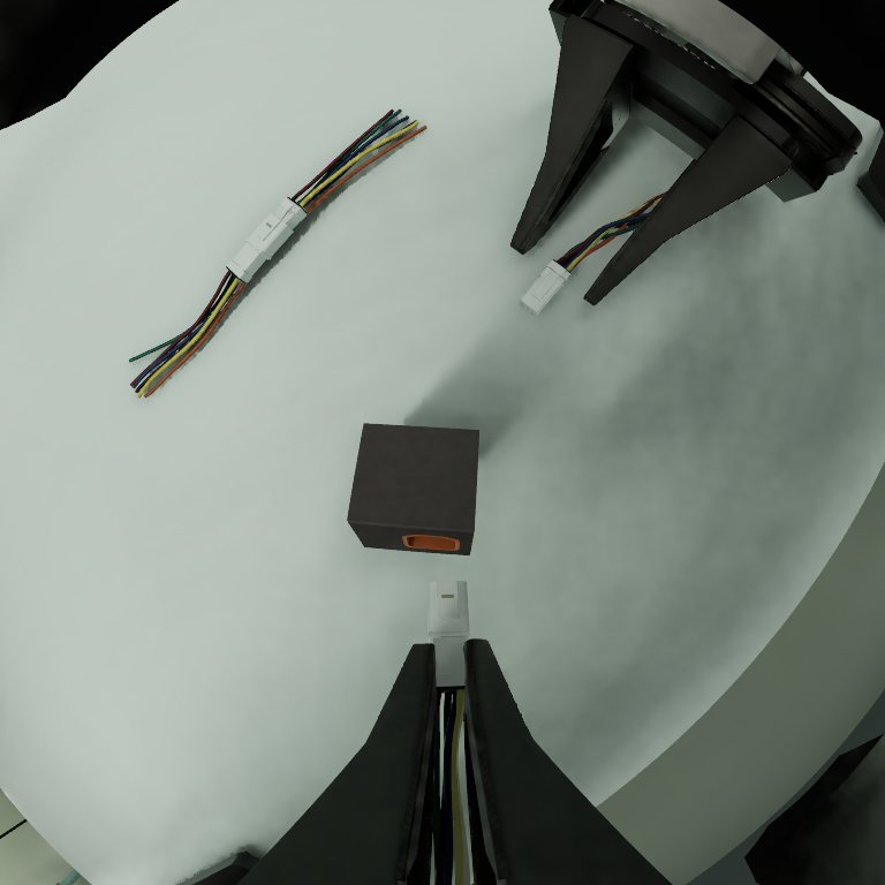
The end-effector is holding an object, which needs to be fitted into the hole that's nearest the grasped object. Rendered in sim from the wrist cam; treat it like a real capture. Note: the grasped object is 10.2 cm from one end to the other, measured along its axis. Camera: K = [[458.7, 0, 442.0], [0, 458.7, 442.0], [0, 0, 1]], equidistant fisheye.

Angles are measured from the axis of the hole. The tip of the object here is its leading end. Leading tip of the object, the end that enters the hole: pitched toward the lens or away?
Away
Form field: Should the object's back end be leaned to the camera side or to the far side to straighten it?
The back end should be leaned 12° to the far side.
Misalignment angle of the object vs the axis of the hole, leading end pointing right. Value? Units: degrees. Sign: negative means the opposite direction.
-6
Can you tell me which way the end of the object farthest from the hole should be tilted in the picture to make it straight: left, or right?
Left
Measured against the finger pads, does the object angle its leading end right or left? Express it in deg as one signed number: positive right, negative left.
-1
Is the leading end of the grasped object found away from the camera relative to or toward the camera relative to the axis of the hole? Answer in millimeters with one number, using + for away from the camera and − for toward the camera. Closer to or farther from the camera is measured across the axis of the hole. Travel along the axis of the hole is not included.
6.0
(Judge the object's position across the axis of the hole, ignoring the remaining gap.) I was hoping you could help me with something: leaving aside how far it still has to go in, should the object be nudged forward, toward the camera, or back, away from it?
forward
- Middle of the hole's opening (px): (431, 543)
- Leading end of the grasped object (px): (447, 587)
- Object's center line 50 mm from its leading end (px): (454, 788)
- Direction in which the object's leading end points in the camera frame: [-0.03, -0.77, 0.64]
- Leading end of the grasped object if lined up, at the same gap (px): (427, 581)
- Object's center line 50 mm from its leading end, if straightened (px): (431, 781)
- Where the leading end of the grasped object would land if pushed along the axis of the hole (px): (450, 551)
